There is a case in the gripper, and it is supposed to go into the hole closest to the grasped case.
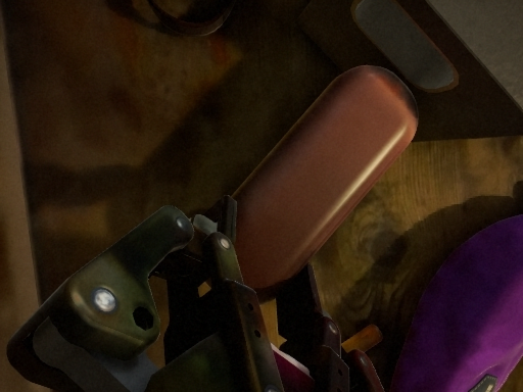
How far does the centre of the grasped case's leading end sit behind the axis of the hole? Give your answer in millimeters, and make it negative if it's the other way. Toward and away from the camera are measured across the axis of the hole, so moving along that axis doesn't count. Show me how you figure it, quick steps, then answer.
Leading end at [395, 83], hole at [402, 45]
Gap along the axis ≈ 3.7 mm
Pushed straight in, it lands at [400, 78]
Its miss has a component of 27.1 px away from the viewer
Scale that way ≈ 1.09 px/mm
Offset = 27.1 / 1.09 = 24.9 mm
=> 24.9
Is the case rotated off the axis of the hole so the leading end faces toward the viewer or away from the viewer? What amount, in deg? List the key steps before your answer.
If it were straight, the case would be seen about 64° from end-on
It's seen about 63° from end-on
Its tail end leans 64 - 63 = 1° toward the viewer, so its leading end points away from the viewer
=> away, 1°
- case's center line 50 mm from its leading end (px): [332, 155]
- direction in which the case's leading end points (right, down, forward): [0.66, -0.75, 0.05]
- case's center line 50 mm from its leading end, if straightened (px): [332, 156]
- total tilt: 1°
